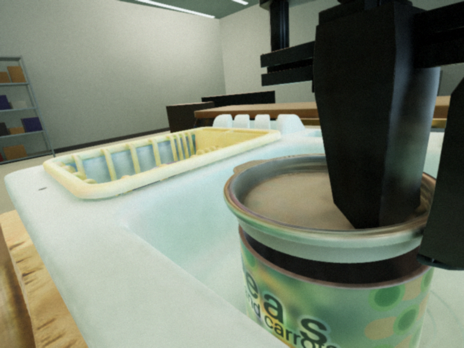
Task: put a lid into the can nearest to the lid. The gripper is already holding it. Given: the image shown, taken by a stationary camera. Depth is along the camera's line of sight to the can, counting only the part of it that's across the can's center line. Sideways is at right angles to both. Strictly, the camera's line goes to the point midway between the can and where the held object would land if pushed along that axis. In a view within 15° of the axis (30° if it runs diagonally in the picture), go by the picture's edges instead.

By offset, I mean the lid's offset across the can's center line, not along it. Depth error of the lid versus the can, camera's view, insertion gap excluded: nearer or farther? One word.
nearer

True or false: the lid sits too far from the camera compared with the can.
False

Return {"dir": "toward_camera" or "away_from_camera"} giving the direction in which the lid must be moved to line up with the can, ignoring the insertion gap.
{"dir": "away_from_camera"}

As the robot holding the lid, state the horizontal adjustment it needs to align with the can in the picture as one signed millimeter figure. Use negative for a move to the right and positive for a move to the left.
-1.6 mm

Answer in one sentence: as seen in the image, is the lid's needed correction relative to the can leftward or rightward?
Its needed correction is rightward.

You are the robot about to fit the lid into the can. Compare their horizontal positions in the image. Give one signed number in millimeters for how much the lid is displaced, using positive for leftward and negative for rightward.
+1.6 mm
